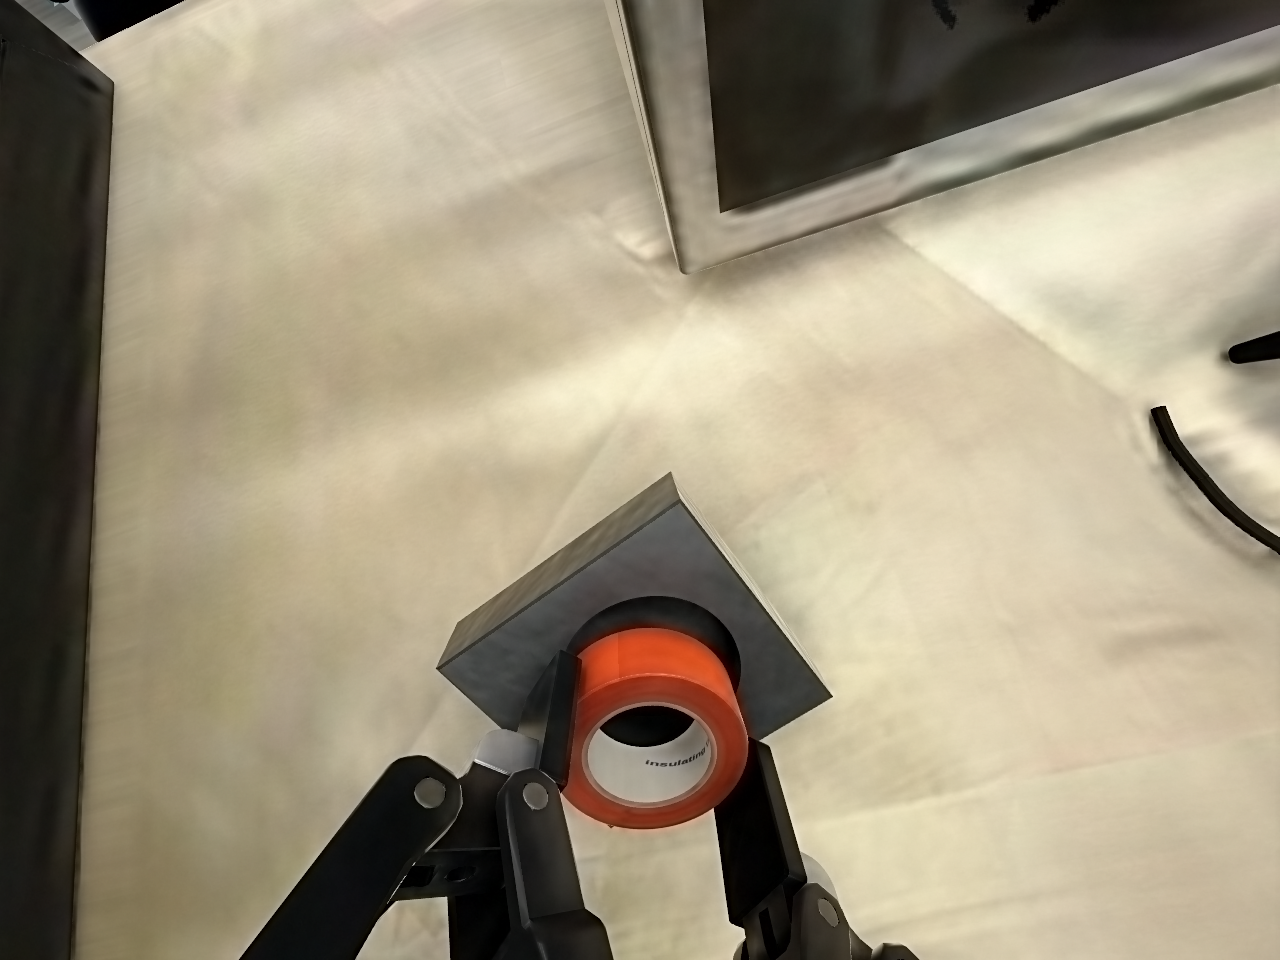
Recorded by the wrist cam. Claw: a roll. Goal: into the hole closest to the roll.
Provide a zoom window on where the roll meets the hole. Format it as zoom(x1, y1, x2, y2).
zoom(470, 510, 830, 870)
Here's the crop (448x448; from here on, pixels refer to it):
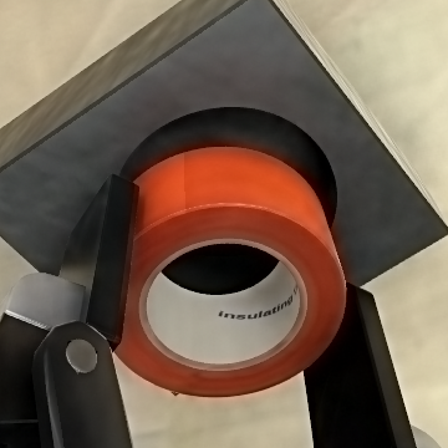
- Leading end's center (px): (217, 240)
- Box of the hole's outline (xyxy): [114, 107, 337, 291]
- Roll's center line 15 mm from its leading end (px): (222, 290)
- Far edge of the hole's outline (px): (234, 292)
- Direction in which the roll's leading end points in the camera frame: [-0.06, -0.32, 0.94]
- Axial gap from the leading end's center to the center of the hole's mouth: 4 mm
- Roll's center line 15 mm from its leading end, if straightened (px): (221, 291)
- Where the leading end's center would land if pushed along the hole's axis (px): (216, 228)
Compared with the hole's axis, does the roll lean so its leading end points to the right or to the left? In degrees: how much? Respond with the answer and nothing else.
Left, 1 deg
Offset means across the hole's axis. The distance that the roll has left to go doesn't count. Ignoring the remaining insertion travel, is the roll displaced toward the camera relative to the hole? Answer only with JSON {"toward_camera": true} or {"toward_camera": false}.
{"toward_camera": false}
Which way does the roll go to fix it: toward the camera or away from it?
Toward the camera, 7 mm.
